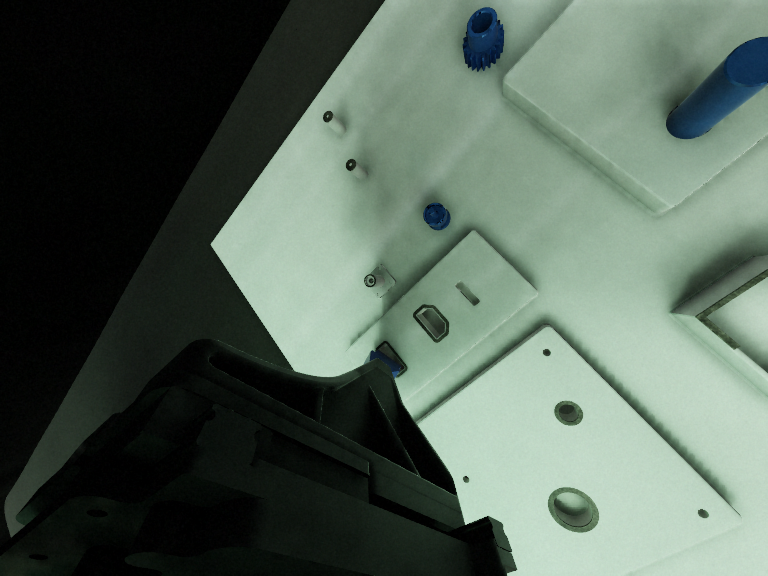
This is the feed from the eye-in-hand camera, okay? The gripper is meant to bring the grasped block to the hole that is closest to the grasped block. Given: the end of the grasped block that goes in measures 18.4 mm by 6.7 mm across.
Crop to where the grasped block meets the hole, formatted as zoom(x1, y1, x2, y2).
zoom(330, 310, 430, 410)
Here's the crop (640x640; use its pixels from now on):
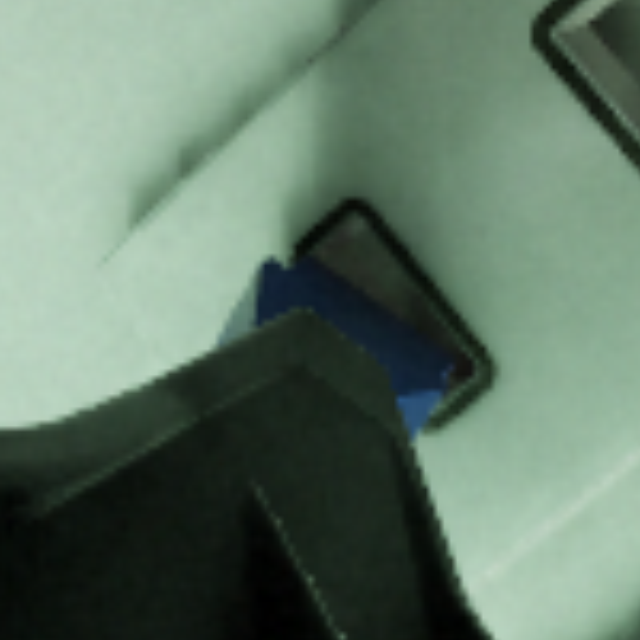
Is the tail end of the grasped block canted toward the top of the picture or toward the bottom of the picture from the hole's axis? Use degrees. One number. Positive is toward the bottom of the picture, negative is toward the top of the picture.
2.3
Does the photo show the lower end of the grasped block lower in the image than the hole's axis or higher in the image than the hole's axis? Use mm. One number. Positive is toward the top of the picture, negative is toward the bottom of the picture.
-1.6
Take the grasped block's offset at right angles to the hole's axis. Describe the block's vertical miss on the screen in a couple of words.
Too far down
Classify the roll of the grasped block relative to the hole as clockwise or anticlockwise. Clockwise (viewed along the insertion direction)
anticlockwise
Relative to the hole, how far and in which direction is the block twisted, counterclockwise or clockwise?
It's twisted 16.9° counterclockwise.
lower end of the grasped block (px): (366, 331)
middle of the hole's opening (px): (390, 314)
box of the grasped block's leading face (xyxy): [278, 252, 458, 411]
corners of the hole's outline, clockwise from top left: (307, 260), (354, 217), (475, 369), (426, 412)
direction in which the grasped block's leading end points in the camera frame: [0.34, -0.04, 0.94]
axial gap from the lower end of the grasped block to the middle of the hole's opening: 1.3 mm
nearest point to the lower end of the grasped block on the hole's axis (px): (385, 317)
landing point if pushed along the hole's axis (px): (371, 328)
